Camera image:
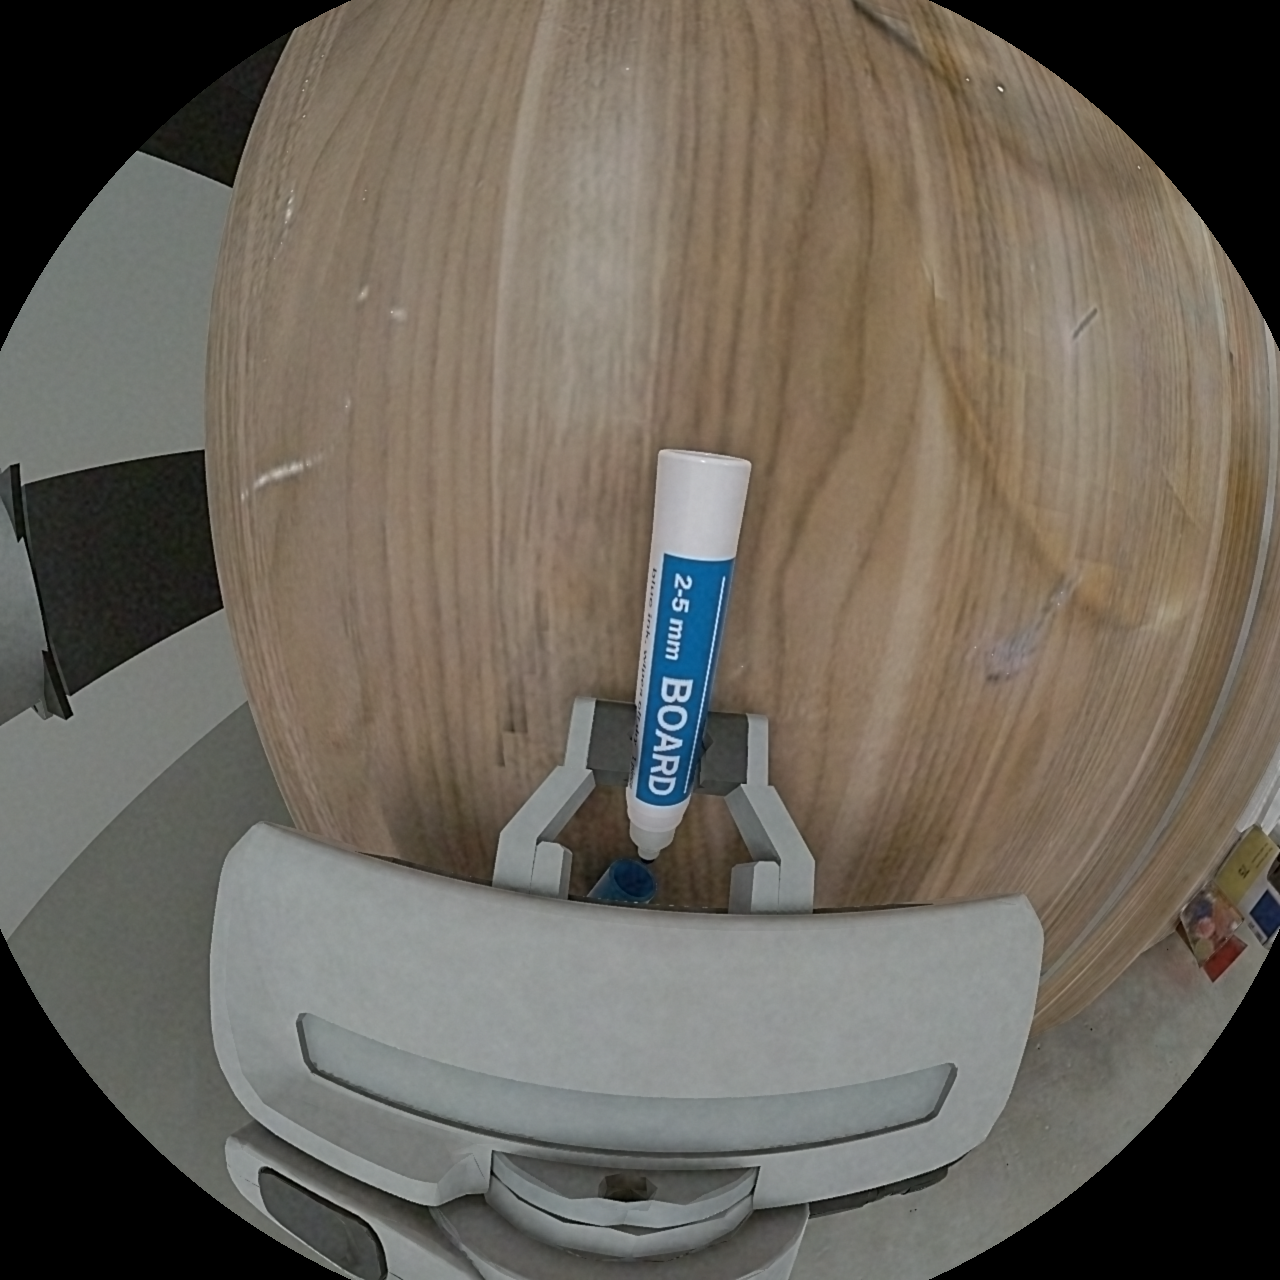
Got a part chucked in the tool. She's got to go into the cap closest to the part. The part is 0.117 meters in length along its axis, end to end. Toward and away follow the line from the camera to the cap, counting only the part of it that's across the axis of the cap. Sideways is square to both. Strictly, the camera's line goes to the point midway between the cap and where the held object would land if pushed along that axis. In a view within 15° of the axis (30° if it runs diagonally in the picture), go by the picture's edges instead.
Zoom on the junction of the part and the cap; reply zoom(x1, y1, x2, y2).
zoom(570, 790, 730, 950)
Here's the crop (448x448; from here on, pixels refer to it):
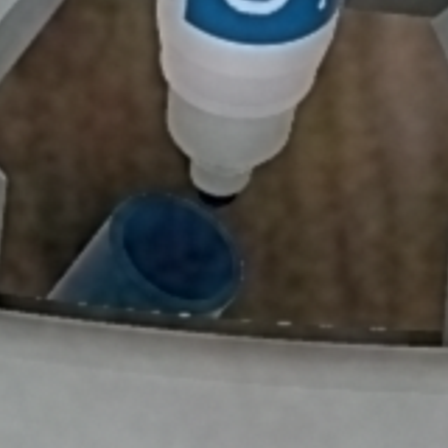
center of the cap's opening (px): (178,249)
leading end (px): (214,207)
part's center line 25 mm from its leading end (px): (239,55)
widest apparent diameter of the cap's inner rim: 123 px
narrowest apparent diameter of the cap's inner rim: 84 px
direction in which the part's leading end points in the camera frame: [-0.09, 0.90, 0.43]
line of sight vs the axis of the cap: 46 deg
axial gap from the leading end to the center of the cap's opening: 10.6 mm
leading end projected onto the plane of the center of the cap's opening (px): (171,258)

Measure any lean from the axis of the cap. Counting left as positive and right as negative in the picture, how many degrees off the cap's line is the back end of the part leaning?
18°

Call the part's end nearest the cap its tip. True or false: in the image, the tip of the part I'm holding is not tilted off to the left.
True

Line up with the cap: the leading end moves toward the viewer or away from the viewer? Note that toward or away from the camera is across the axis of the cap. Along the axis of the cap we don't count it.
away

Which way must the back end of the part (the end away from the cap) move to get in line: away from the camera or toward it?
Away from the camera

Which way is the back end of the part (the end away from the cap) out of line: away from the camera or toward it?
Toward it
